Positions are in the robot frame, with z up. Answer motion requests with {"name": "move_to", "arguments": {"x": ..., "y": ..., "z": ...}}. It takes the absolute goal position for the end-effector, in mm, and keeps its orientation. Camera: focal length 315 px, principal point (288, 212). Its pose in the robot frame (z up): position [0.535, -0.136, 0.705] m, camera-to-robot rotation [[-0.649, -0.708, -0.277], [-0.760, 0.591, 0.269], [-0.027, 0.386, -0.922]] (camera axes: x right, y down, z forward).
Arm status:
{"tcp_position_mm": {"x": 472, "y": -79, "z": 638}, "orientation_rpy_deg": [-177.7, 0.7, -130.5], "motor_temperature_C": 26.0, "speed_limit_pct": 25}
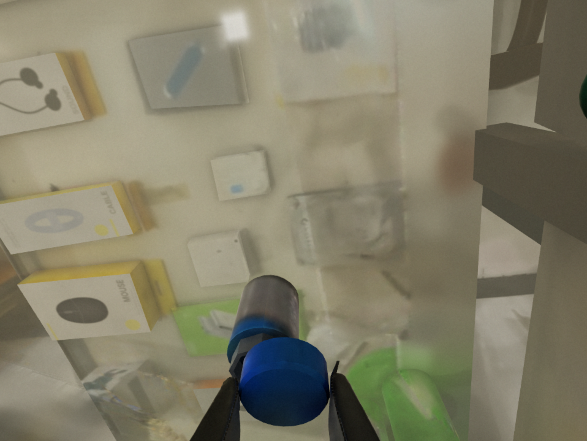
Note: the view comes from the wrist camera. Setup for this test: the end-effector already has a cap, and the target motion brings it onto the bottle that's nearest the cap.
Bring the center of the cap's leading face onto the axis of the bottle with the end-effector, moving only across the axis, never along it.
{"name": "move_to", "arguments": {"x": 473, "y": -69, "z": 638}}

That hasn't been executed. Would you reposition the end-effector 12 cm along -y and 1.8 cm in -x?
{"name": "move_to", "arguments": {"x": 454, "y": -199, "z": 638}}
